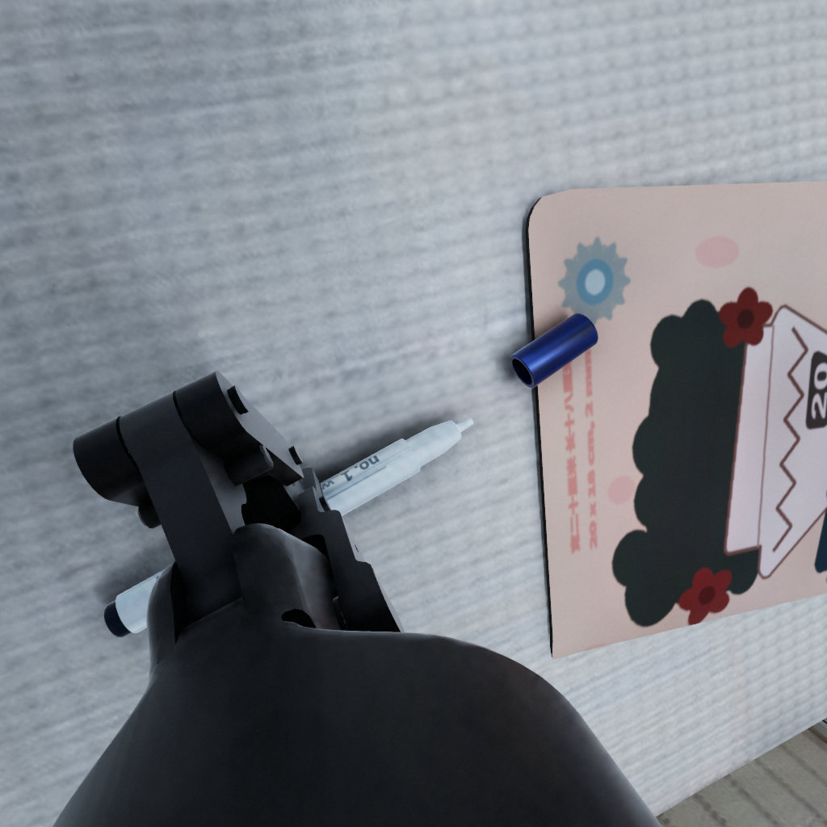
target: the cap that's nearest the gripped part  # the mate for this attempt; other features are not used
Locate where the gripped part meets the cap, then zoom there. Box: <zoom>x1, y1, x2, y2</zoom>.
<zoom>380, 320, 550, 490</zoom>
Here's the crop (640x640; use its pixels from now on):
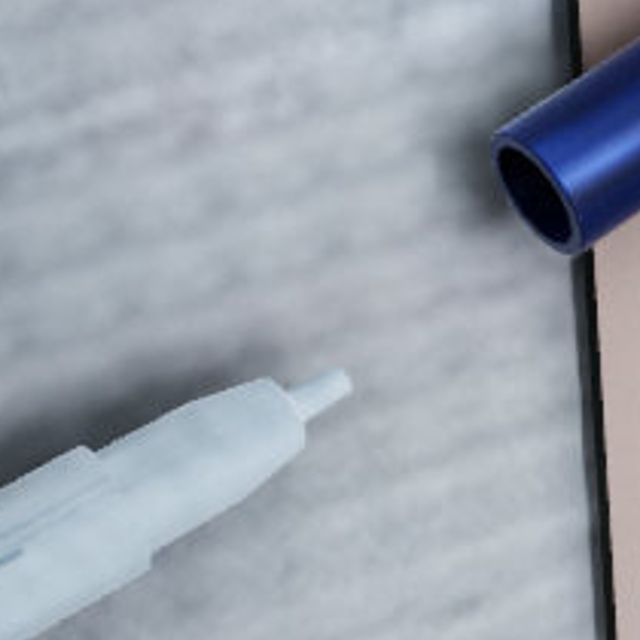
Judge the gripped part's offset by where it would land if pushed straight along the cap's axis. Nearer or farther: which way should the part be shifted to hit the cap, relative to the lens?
Nearer
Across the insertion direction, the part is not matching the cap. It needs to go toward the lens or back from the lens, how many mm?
Toward the lens, 2.6 mm.
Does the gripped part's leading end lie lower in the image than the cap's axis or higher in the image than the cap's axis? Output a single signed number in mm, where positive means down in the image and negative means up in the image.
+4.5
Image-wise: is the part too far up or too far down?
Too far down
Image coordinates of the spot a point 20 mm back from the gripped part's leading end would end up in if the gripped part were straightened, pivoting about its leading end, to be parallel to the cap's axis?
(179, 491)
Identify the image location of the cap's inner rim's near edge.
(551, 183)
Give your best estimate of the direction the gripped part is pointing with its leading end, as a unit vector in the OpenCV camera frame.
[0.86, -0.47, 0.21]
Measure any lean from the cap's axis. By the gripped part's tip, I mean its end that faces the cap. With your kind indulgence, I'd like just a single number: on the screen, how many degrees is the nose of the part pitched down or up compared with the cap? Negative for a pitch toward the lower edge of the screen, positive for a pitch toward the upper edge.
-5°
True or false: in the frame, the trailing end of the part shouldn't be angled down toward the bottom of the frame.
False
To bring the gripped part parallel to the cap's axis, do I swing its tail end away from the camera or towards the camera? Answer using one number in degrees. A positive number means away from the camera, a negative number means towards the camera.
+4
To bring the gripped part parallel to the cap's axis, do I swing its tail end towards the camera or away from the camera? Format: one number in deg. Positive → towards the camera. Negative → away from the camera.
-4
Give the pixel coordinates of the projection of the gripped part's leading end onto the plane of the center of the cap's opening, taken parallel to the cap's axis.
(552, 237)
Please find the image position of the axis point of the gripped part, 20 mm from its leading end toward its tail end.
(172, 475)
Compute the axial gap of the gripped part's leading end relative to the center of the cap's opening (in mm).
26.1
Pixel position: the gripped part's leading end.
(344, 379)
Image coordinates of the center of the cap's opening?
(534, 195)
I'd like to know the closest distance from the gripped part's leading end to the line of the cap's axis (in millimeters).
5.2
